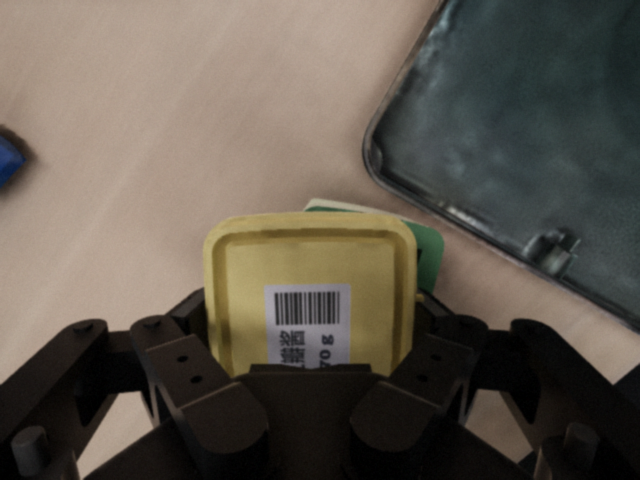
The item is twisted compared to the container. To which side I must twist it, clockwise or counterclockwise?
Clockwise
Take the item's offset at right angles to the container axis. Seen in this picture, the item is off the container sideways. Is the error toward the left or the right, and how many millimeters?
Toward the left, 17.7 mm
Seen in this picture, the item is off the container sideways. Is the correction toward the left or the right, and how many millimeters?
Toward the right, 17.7 mm
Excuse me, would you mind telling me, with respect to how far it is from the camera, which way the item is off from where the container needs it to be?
Too near the camera
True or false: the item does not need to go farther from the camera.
False
